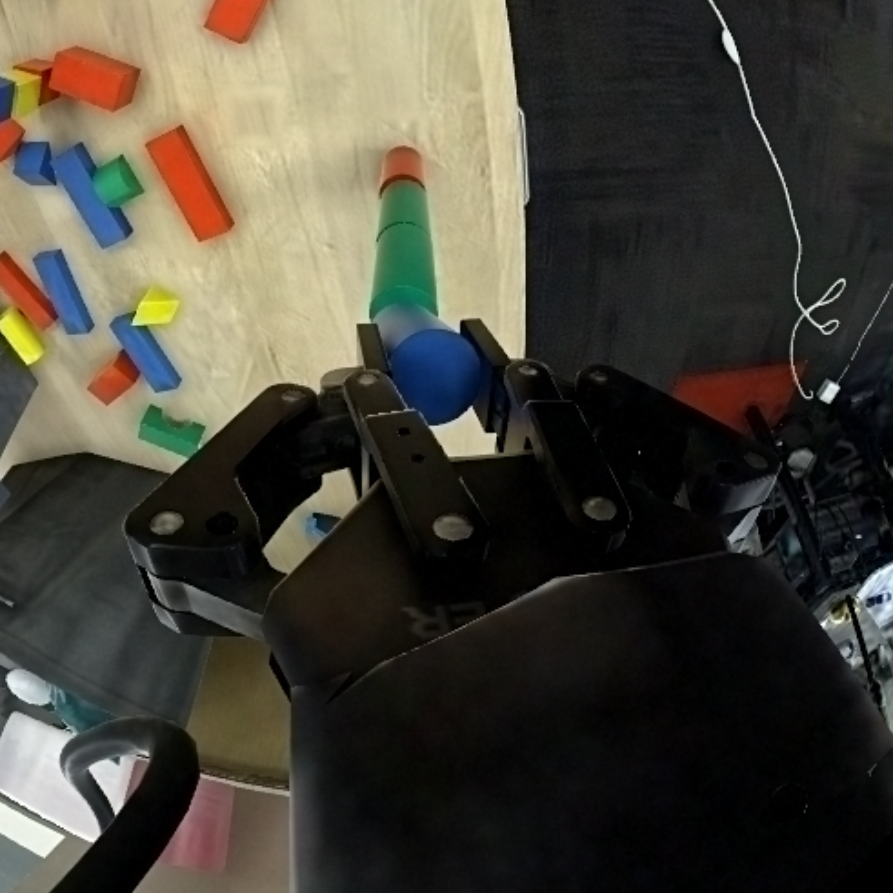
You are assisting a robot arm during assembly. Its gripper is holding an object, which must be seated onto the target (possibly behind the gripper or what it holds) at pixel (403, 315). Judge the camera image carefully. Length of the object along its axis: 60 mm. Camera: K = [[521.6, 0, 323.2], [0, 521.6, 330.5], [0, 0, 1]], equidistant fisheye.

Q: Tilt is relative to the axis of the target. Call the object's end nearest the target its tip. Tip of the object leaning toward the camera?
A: No

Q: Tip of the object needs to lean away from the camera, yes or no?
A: No

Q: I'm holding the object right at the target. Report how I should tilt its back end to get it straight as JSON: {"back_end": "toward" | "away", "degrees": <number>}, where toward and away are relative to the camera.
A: {"back_end": "away", "degrees": 26.6}

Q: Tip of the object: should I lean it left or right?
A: Right.

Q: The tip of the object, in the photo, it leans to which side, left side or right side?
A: left
